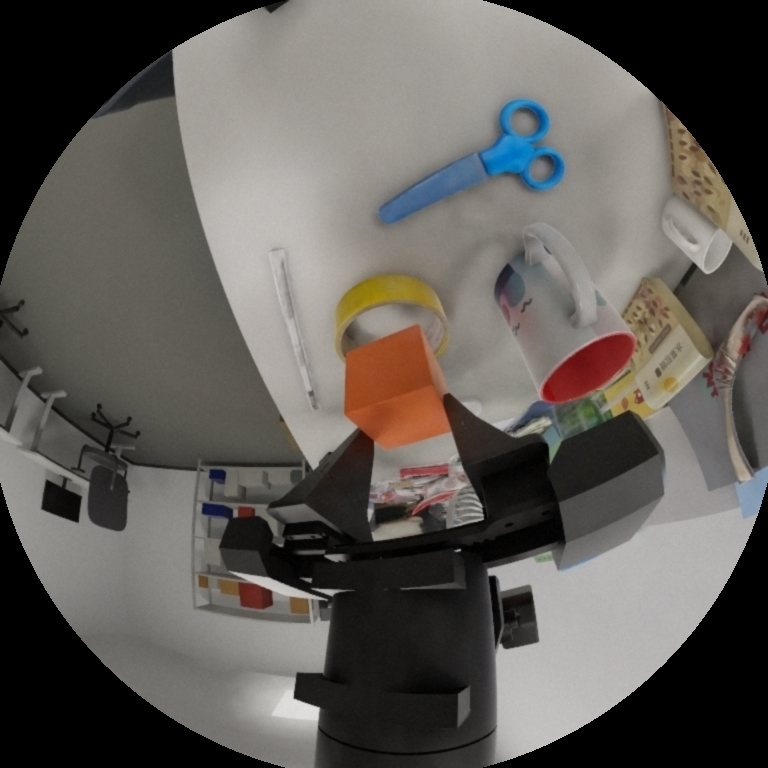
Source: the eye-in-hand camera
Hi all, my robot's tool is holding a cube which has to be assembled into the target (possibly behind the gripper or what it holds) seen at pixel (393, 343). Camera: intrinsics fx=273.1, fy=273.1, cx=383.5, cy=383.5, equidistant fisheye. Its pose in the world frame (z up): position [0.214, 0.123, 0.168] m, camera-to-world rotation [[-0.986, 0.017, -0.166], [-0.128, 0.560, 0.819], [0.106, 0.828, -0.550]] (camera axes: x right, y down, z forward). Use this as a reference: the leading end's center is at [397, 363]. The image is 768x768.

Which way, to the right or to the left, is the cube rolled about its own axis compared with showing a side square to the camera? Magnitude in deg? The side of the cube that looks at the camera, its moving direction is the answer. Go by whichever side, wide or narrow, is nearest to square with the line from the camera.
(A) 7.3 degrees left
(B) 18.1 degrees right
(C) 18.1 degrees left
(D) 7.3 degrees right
C
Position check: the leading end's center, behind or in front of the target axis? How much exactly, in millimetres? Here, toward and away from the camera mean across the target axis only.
in front, 9.5 mm
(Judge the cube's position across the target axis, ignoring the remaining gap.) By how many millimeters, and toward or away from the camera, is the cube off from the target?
9.5 mm toward the camera.
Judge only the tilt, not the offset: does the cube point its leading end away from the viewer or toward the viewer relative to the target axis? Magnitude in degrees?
away, 5.8 degrees
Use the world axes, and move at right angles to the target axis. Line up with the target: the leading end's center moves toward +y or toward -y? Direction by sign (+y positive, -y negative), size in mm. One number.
+9.2
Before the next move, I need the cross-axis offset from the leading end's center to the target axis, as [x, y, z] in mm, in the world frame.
[-2.2, 9.2, 0.0]
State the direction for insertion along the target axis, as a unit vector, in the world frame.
[0.00, 0.00, -1.00]
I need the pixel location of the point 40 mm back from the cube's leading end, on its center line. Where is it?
[404, 413]
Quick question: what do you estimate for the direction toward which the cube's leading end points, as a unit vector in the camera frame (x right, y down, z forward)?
[-0.07, -0.77, 0.63]
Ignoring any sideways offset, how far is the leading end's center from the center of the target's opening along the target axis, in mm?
26.5 mm
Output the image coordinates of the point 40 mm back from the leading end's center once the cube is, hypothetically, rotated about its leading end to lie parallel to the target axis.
[406, 416]
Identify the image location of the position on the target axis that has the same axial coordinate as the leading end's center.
[398, 371]
